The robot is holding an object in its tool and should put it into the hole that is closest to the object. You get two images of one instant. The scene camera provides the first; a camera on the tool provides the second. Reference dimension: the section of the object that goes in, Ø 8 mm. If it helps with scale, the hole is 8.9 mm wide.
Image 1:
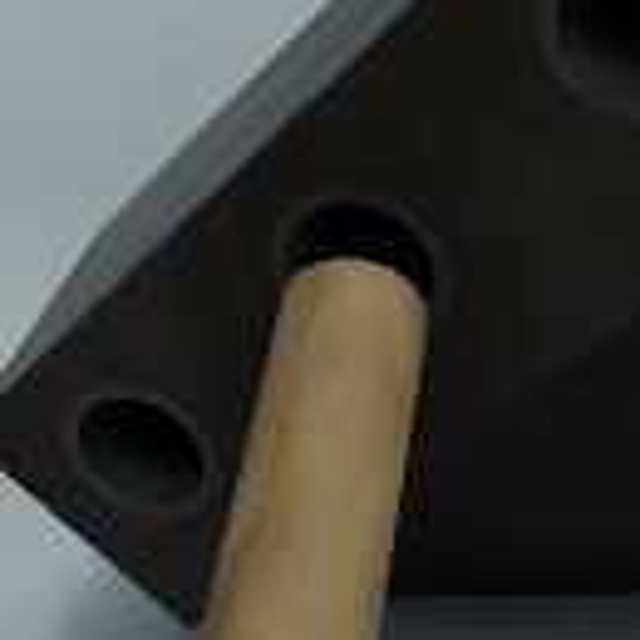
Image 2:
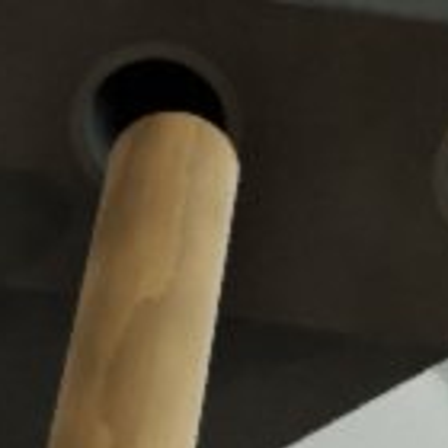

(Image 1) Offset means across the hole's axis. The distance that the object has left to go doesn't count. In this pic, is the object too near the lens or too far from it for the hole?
Too near
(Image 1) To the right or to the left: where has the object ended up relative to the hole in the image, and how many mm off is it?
To the right, 1 mm
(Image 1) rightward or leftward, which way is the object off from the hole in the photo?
rightward
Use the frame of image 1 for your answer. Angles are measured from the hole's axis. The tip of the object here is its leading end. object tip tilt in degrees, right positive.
-10
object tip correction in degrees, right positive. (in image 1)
10
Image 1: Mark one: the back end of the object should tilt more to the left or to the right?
left
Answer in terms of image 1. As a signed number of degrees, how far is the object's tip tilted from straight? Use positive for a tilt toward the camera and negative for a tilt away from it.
+2°
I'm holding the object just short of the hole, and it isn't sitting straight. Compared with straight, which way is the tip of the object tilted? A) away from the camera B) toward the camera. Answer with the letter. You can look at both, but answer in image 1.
B
